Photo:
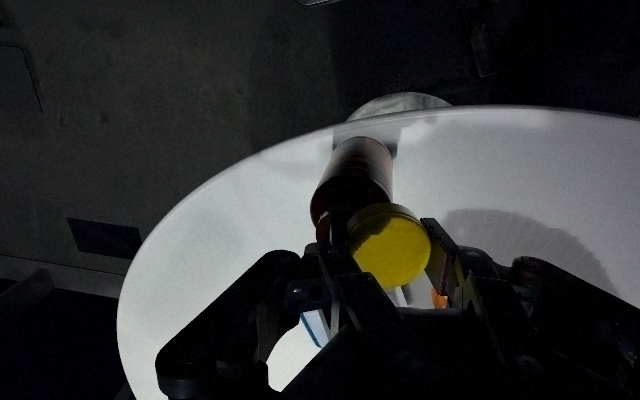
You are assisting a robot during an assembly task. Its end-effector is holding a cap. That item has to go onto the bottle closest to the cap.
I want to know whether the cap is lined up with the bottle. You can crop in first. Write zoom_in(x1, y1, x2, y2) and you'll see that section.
zoom_in(260, 80, 510, 330)
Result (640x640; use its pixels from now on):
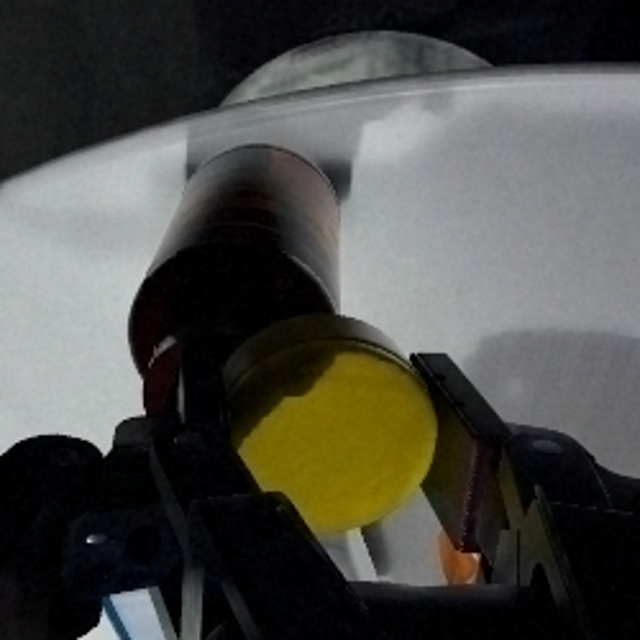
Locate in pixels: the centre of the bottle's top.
(218, 402)
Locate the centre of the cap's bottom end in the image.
(313, 405)
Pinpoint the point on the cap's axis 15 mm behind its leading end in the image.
(328, 450)
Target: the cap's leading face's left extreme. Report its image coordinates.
(211, 400)
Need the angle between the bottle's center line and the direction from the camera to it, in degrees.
35°
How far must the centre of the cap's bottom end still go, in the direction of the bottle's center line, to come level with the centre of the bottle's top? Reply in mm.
5.3 mm
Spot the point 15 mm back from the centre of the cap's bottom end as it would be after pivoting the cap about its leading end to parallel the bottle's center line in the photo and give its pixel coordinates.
(311, 453)
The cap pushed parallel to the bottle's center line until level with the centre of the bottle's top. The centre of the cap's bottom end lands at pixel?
(314, 390)
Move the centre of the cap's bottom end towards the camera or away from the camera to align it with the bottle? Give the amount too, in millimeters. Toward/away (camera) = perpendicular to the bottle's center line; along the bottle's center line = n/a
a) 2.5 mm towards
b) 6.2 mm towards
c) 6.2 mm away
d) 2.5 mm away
c
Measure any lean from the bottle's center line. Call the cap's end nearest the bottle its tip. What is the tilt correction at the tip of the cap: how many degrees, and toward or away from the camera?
4° toward the camera
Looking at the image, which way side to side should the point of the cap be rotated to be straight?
Right
